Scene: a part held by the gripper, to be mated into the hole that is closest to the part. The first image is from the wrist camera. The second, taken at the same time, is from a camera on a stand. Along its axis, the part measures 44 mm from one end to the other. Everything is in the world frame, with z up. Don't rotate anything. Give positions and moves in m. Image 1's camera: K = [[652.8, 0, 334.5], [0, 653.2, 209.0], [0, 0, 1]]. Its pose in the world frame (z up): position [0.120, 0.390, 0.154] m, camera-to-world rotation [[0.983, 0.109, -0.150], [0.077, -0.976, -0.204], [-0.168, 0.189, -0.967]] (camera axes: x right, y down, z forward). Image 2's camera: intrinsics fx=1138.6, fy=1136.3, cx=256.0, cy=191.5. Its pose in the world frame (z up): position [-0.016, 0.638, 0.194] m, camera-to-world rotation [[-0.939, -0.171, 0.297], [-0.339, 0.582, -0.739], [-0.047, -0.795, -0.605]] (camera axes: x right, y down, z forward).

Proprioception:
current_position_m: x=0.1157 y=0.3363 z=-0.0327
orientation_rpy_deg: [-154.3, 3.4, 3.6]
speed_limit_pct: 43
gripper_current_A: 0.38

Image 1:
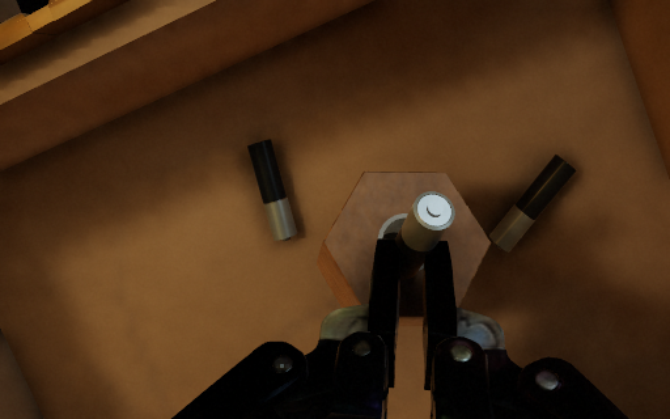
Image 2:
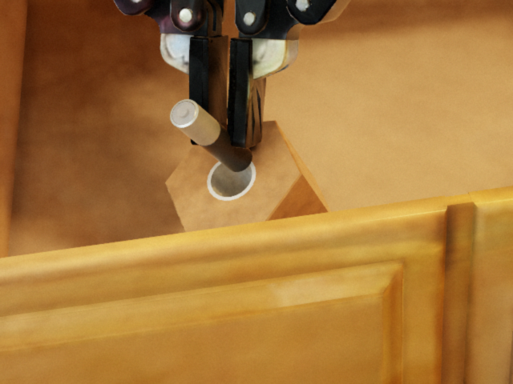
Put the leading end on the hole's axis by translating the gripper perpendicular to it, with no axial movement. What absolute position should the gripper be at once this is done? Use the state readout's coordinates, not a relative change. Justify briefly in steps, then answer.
Now at x=0.1157 y=0.3363 z=-0.0327
Move by x=0.0012 y=0.0064 z=-0.0034
x: 0.1157 + 0.0012 = 0.1169
y: 0.3363 + 0.0064 = 0.3427
z: -0.0327 - 0.0034 = -0.0361
Answer: x=0.1169 y=0.3427 z=-0.0361

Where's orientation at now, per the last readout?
[-154.3, 3.4, 3.6]
